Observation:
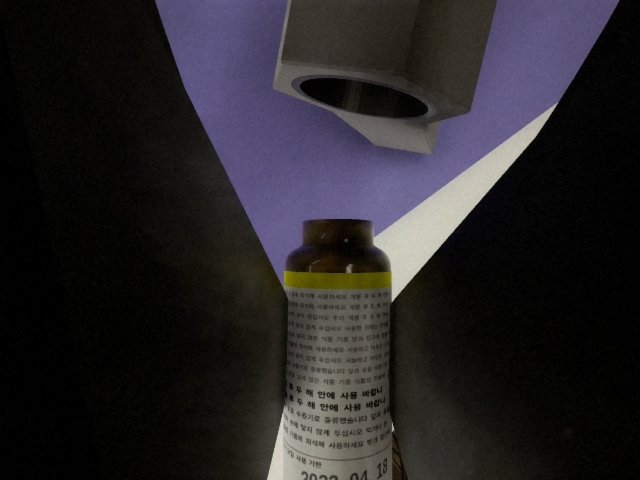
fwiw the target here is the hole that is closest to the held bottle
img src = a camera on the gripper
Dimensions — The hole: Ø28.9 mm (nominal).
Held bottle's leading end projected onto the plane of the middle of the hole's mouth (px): (363, 96)
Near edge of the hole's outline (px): (366, 82)
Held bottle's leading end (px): (337, 221)
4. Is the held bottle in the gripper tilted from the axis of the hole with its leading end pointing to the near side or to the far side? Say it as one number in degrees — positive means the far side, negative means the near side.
9
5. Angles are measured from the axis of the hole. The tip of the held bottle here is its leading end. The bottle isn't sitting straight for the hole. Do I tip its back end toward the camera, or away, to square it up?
Away
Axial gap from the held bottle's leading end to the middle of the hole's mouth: 28 mm
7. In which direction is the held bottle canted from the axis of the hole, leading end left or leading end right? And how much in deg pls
Left, 12 deg
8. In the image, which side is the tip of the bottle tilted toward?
Left
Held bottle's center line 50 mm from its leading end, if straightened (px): (295, 423)
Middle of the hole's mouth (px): (363, 100)
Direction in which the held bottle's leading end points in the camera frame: [0.00, -1.00, 0.03]
